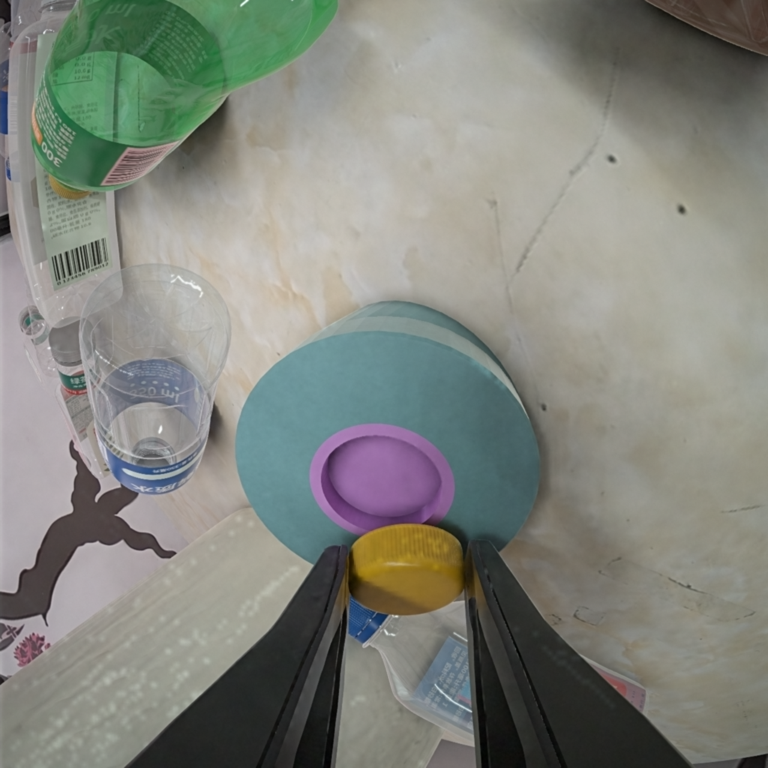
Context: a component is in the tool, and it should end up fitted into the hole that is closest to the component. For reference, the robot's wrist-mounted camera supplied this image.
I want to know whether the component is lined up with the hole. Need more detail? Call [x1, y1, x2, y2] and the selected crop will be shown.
[280, 320, 600, 640]
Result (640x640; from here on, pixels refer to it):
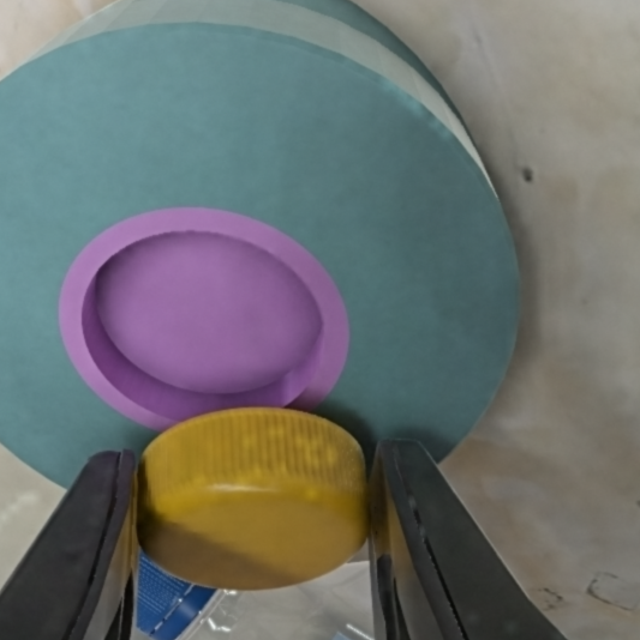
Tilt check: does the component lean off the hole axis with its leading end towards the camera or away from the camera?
towards
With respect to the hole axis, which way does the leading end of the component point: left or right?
left
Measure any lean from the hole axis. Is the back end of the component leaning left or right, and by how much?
Right, 8.3°
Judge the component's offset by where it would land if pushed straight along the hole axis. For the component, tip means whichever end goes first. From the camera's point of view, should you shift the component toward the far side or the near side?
The near side
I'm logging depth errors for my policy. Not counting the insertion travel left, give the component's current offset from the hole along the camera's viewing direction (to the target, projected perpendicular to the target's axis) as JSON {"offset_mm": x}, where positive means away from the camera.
{"offset_mm": 17.1}
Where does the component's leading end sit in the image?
(251, 474)
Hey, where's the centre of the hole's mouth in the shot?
(200, 337)
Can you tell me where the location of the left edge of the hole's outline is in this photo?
(81, 315)
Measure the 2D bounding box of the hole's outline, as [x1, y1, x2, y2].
[82, 230, 324, 425]
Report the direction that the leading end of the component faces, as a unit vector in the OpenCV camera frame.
[0.00, -0.51, 0.86]
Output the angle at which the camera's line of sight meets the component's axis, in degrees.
56.3
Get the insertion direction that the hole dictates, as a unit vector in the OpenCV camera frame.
[0.13, -0.37, 0.92]
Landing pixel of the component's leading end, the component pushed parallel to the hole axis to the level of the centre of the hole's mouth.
(255, 442)
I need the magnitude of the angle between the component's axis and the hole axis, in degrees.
11.6
